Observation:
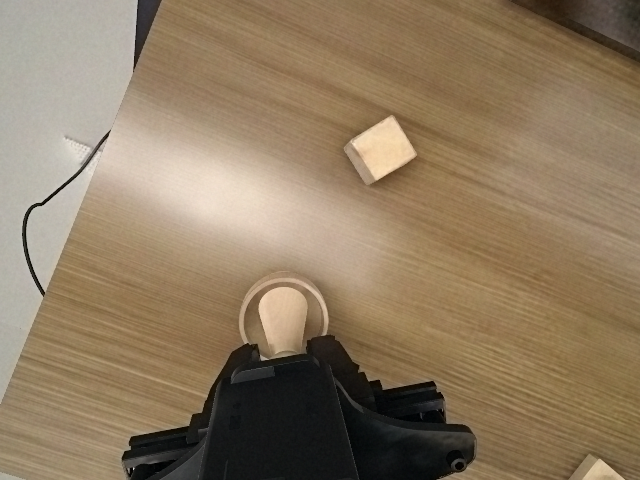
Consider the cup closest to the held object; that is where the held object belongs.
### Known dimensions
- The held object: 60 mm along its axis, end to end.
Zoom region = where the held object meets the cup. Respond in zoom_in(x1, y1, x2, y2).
zoom_in(140, 180, 370, 410)
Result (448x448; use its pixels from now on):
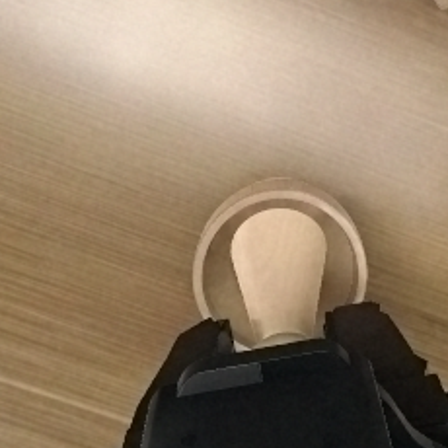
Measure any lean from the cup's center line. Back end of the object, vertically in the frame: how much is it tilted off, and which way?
23°, down
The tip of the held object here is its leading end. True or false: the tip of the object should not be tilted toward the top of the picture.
True
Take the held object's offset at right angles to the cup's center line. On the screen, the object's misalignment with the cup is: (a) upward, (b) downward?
(a) upward
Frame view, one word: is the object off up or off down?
up
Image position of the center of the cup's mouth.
[280, 276]
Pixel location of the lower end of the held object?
[278, 248]
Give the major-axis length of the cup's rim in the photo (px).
157 px
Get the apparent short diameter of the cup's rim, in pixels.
153 px
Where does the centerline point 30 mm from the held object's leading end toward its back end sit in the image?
[283, 321]
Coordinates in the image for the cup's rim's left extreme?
[201, 277]
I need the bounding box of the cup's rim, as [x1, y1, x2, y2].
[202, 198, 357, 353]
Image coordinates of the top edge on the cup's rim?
[280, 198]
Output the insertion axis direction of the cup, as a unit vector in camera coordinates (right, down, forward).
[-0.10, -0.03, 0.99]
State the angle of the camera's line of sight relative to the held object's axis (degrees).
34°
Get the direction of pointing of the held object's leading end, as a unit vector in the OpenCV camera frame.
[-0.11, -0.41, 0.90]
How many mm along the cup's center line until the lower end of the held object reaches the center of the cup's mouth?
Hard to tell when looking along the axis: about 3 to 26 mm. A side view would help.
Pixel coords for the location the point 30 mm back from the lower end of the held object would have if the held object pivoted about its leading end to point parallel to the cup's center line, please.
[280, 274]
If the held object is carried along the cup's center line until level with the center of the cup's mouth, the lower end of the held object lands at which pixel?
[278, 243]
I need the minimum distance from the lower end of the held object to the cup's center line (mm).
8.9 mm
